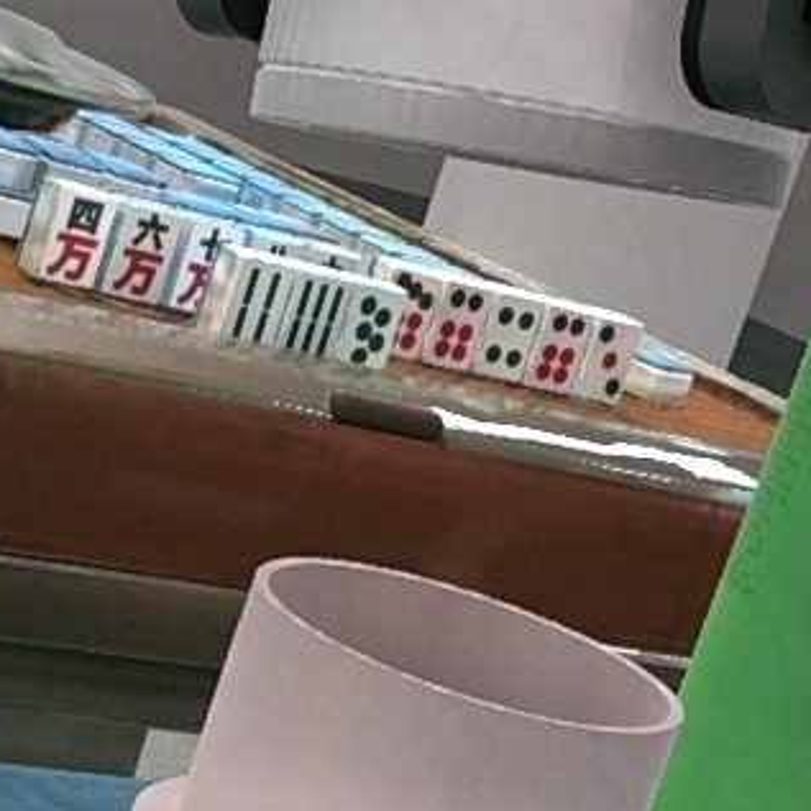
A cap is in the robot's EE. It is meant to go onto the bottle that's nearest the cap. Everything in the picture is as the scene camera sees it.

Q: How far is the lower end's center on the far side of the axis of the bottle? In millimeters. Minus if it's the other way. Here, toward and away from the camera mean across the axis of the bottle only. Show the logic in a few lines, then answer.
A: Lower end at (515, 164), bottle at (470, 639)
Gap along the axis ≈ 34.0 mm
Pushed straight on, it lands at (372, 586)
Its miss has a component of 19.2 px away from the camera
Scale that way ≈ 2.77 px/mm
Offset = 19.2 / 2.77 = 6.9 mm
Final answer: 6.9
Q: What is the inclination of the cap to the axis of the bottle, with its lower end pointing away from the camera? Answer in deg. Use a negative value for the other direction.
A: -6
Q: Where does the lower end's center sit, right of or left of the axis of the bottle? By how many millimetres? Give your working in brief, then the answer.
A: Lower end at (515, 164), bottle at (470, 639)
Gap along the axis ≈ 34.0 mm
Pushed straight on, it lands at (372, 586)
Its miss has a component of 110.1 px left
Scale that way ≈ 13.08 px/mm
Offset = 110.1 / 13.08 = 8.4 mm
Final answer: Left, 8.4 mm
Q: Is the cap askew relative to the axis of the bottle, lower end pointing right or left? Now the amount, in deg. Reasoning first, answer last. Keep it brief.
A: Lower end at (515, 164)
10 mm back along its center line: (539, 30)
If it were straight, that would be at (558, 35)
The difference has a component of 20.2 px left
At about 13.47 px/mm, that's 20.2 / 13.47 = 1.5 mm
Its top leans asin(1.5 / 10) = 9° that way, so its lower end points right
Final answer: Right, 9°
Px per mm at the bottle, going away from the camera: 2.9
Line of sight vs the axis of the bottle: 78°
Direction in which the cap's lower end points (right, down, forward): [-0.17, 0.97, 0.16]
